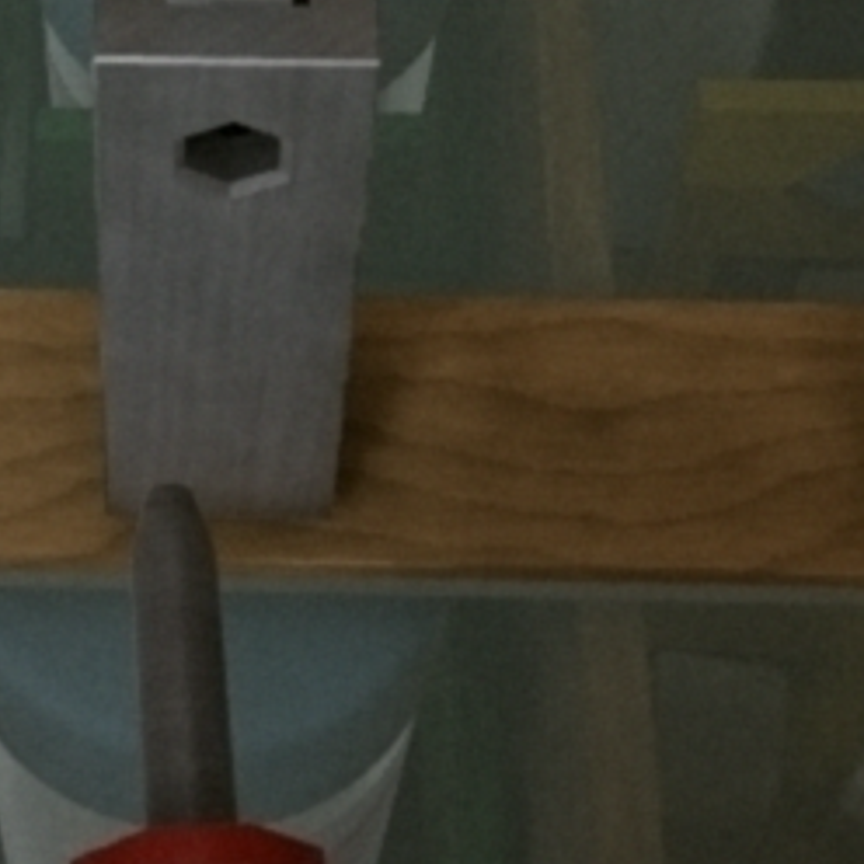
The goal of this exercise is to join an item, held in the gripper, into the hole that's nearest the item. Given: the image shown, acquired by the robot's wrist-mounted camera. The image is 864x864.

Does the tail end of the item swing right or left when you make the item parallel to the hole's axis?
left

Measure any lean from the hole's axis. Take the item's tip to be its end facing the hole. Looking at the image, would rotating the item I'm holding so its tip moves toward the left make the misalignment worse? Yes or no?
Yes

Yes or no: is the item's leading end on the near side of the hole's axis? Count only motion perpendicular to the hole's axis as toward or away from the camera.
no

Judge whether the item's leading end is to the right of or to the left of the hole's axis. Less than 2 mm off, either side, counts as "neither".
left

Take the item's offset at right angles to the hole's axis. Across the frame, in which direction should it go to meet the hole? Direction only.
right

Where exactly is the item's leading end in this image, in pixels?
(168, 491)

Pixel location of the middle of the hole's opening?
(232, 160)

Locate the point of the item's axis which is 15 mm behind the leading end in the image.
(182, 693)

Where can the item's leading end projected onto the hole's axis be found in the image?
(231, 452)

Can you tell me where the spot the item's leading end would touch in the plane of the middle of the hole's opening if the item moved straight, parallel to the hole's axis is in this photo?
(173, 203)
